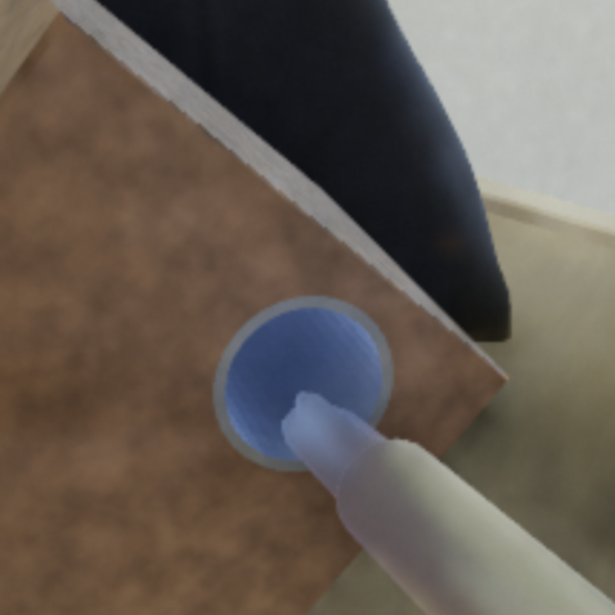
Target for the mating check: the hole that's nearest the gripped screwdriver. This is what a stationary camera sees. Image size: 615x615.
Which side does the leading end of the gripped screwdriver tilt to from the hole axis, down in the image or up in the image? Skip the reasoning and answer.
down

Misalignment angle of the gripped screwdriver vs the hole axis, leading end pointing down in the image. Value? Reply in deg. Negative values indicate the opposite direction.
8.0

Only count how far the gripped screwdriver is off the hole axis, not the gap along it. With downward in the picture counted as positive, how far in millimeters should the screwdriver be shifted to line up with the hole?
-1.6 mm

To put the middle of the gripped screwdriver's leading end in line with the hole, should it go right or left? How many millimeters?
right, 0.8 mm

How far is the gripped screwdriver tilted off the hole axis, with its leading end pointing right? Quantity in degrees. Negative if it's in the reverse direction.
-1.0

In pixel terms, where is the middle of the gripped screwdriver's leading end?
(298, 408)

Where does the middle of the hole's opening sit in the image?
(304, 386)

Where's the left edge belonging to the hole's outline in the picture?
(224, 396)

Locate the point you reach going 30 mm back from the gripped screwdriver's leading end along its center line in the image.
(431, 531)

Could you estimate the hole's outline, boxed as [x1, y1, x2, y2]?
[225, 308, 382, 460]

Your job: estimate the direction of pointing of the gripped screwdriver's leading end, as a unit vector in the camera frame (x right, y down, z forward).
[-0.30, -0.41, 0.86]

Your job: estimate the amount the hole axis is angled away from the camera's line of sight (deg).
28.4°

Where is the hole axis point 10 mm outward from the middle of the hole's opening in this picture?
(341, 437)

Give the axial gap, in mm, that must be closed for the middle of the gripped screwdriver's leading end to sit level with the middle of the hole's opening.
0.7 mm

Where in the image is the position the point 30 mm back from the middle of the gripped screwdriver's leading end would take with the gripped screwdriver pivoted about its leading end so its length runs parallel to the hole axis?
(423, 590)

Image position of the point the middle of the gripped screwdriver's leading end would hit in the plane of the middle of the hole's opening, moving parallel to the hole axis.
(295, 405)

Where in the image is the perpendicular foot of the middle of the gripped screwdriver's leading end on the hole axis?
(307, 389)
